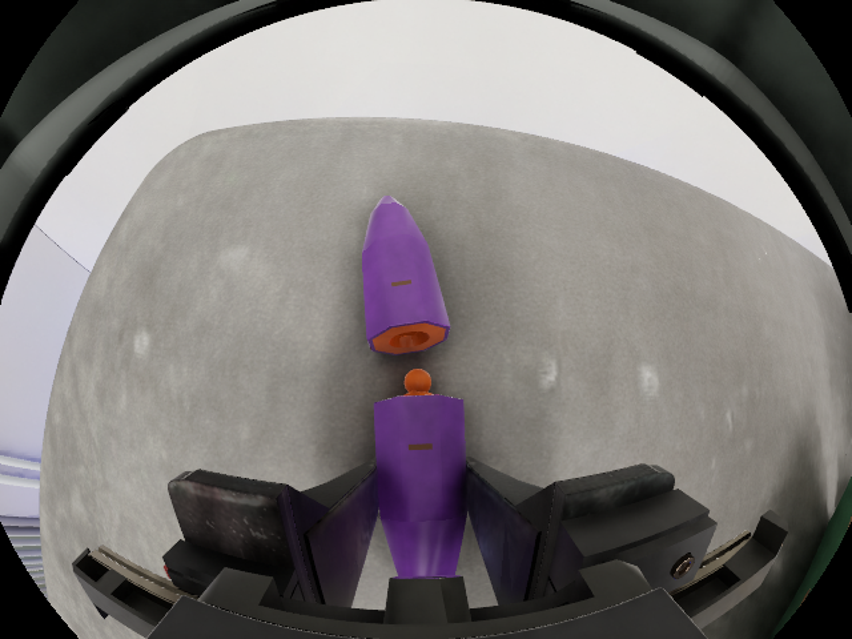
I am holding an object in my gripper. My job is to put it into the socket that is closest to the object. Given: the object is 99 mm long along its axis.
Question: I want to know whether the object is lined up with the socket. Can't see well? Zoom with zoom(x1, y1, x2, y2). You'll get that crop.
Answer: zoom(330, 300, 520, 490)
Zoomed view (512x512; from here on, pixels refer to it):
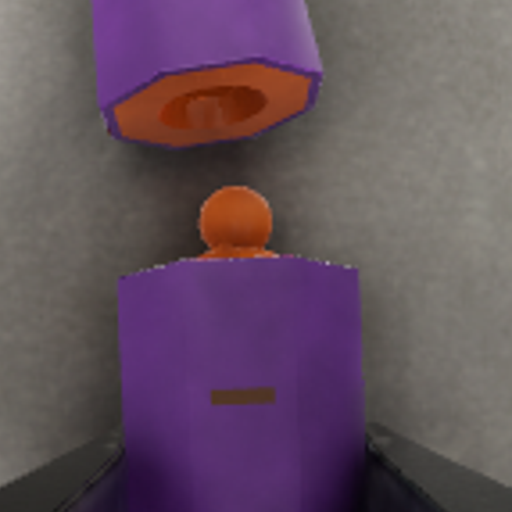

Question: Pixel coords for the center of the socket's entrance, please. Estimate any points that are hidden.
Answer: (213, 108)

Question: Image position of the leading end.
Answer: (234, 188)

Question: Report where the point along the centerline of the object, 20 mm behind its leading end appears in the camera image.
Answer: (239, 317)

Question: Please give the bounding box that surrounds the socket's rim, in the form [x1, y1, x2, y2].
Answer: [160, 86, 265, 127]

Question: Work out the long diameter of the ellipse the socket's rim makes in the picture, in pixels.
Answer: 106

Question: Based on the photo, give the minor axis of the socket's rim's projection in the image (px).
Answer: 38

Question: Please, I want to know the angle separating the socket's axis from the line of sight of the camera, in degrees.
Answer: 69.3
